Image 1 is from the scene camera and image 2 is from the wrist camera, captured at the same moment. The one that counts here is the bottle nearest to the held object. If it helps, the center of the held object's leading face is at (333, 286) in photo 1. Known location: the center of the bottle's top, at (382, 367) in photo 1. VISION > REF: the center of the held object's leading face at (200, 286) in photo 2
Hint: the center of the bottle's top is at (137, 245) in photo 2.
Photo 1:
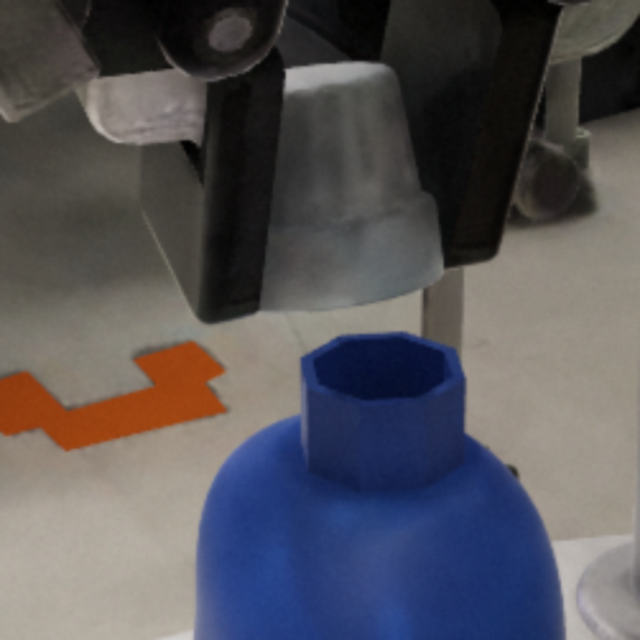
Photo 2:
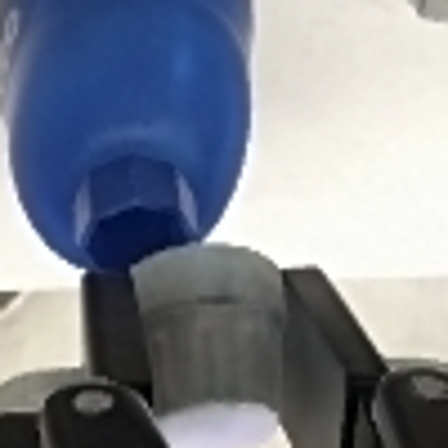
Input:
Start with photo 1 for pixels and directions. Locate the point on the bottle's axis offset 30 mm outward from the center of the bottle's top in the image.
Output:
(385, 125)
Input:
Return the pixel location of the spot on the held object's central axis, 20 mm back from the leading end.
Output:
(309, 108)
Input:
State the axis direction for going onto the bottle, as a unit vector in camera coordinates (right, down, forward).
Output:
[0.02, 0.89, 0.45]
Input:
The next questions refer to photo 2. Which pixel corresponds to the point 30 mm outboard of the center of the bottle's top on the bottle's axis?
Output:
(148, 390)
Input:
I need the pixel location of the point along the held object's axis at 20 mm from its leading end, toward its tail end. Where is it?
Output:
(212, 409)
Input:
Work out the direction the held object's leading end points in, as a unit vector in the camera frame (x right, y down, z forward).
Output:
[-0.01, -0.83, 0.56]
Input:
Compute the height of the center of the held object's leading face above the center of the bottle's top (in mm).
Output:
13.9 mm
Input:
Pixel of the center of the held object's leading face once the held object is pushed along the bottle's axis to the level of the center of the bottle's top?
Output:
(191, 224)
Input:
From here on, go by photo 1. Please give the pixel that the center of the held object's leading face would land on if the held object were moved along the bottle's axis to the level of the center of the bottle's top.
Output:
(333, 397)
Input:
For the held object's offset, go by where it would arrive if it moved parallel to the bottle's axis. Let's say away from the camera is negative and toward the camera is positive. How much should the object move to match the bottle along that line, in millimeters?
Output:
-7.6 mm
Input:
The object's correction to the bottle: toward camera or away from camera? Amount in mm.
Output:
Away from camera, 7.6 mm.
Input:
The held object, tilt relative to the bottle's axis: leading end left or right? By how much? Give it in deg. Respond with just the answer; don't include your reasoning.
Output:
right, 7.5°
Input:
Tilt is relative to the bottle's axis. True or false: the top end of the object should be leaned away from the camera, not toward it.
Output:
False
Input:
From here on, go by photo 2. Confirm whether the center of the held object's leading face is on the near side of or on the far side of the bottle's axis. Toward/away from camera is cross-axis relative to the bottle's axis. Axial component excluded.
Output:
near side
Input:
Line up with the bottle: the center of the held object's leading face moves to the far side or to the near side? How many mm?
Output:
far side, 3.3 mm
